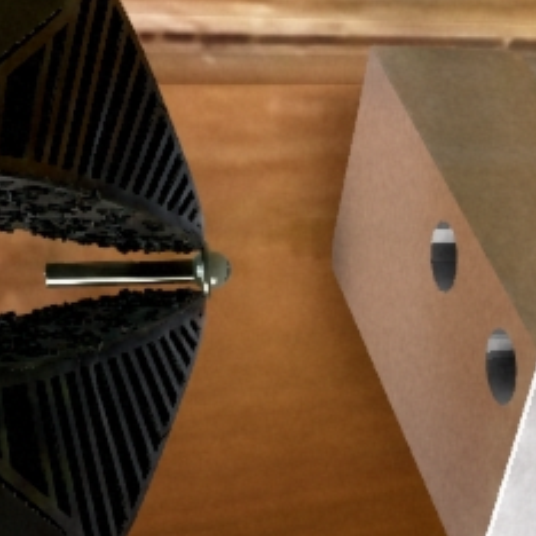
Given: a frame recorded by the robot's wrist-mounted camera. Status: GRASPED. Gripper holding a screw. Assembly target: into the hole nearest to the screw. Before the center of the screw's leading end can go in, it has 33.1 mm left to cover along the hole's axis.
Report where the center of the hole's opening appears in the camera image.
(443, 256)
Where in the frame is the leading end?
(231, 269)
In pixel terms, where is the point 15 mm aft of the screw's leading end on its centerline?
(110, 273)
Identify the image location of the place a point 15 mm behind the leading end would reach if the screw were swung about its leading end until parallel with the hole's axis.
(112, 273)
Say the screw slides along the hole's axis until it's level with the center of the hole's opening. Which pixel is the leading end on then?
(462, 261)
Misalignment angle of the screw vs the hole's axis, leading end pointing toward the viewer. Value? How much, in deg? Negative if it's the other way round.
12
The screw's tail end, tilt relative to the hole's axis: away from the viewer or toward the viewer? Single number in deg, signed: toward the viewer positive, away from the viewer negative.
-12
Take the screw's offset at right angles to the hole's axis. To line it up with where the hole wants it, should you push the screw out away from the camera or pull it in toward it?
Push out
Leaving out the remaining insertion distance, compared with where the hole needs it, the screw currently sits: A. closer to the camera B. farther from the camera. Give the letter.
A
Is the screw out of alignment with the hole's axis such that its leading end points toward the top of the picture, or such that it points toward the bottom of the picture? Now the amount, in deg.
0°
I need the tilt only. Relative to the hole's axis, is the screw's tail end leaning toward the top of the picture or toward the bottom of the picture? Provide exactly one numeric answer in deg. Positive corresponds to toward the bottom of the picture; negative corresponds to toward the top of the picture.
0
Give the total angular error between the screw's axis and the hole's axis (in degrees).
12
